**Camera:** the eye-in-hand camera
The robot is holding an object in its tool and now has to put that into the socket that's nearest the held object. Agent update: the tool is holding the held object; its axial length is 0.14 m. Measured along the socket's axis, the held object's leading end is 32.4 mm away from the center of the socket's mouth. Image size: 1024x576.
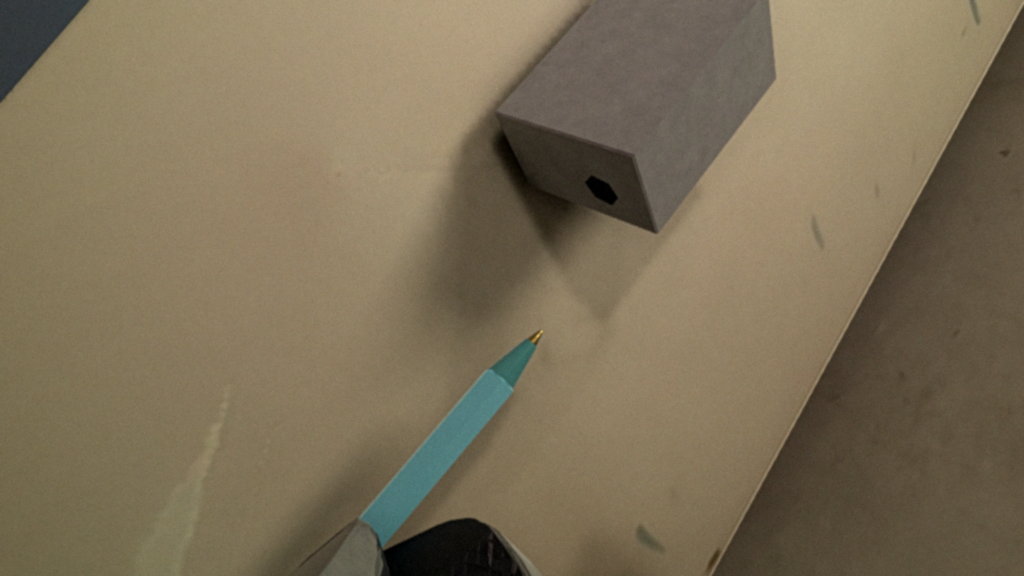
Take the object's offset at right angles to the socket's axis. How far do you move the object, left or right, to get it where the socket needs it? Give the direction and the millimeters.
8.7 mm left
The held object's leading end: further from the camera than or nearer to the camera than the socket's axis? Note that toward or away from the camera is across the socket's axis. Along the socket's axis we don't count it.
Further
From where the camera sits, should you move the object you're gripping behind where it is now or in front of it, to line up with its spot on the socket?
In front
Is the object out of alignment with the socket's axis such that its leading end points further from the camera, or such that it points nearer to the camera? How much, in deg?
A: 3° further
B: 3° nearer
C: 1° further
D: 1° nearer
B
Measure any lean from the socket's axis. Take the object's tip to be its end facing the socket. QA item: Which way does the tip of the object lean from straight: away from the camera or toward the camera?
The tip leans 3° toward the camera.
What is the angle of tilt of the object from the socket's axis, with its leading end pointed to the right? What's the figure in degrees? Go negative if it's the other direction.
2
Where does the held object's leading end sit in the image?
[541, 330]
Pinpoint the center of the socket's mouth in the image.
[601, 190]
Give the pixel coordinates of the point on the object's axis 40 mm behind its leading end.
[415, 479]
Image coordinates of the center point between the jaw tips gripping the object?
[345, 539]
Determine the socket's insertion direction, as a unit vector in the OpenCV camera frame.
[0.61, -0.75, 0.27]
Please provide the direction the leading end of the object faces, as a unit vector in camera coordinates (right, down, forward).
[0.64, -0.73, 0.23]
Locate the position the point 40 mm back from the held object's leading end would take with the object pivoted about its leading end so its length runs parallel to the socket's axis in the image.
[421, 484]
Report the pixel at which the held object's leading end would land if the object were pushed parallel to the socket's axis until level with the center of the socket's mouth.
[627, 221]
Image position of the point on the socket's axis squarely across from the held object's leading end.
[512, 300]
